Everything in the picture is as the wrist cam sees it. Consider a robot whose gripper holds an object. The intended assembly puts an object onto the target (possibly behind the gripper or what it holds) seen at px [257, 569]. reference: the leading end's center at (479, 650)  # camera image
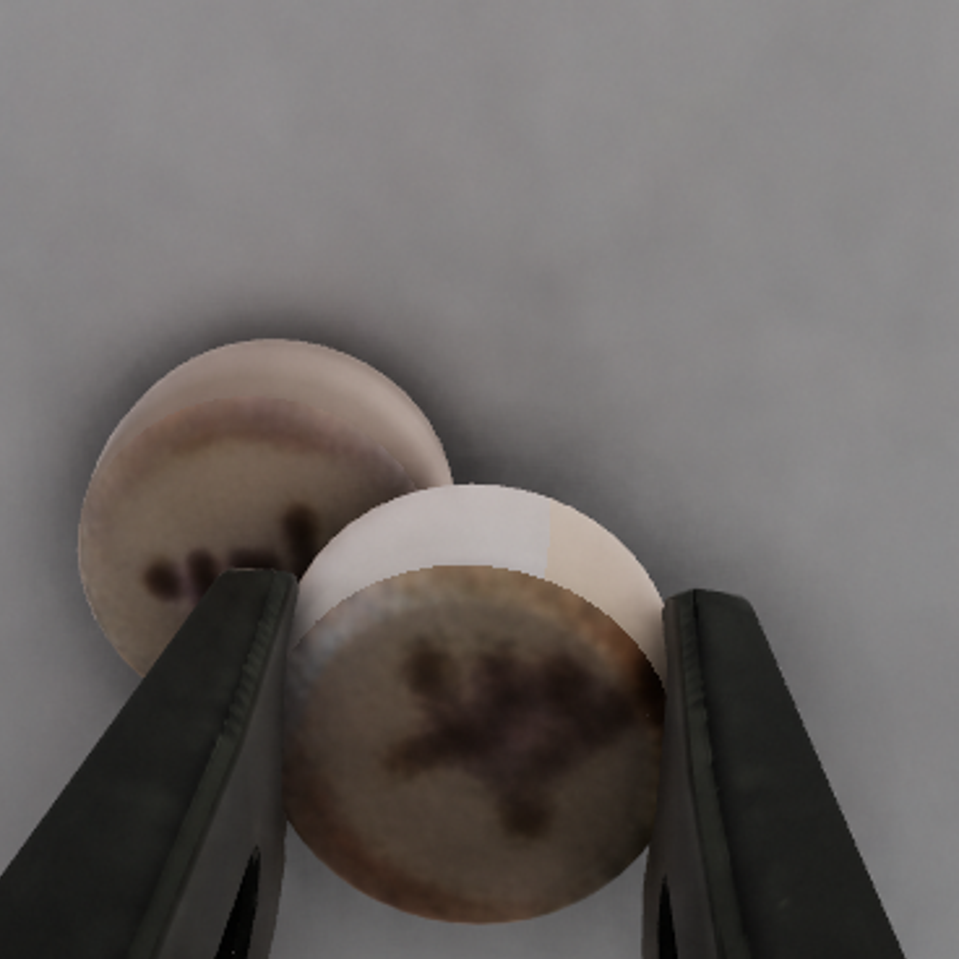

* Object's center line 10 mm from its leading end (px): (469, 756)
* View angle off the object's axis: 36°
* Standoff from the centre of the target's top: 3 mm
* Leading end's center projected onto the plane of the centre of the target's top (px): (481, 622)
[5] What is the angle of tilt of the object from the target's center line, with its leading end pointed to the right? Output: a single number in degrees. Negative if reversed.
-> 0
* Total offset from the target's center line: 16 mm
